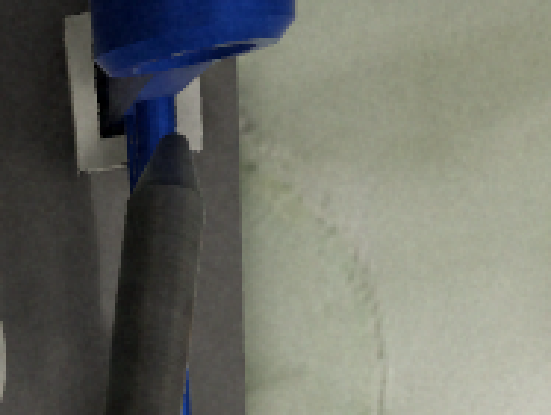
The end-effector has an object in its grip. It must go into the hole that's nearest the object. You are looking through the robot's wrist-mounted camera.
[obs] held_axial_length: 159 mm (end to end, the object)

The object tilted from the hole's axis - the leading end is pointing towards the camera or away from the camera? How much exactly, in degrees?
27° away
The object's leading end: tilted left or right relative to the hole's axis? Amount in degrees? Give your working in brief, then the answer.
Leading end at (173, 140)
30 mm back along its center line: (149, 352)
If it were straight, that would be at (185, 360)
The difference has a component of 33.8 px left
At about 6.42 px/mm, that's 33.8 / 6.42 = 5.3 mm
Its back end leans asin(5.3 / 30) = 10° that way, so its leading end points right
Answer: 10° right
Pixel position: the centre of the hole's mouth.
(193, 58)
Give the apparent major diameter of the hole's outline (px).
120
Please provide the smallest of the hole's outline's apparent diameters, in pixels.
11
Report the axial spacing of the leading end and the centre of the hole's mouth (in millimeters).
9.0
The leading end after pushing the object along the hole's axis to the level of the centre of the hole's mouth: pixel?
(169, 63)
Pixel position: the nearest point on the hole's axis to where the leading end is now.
(197, 135)
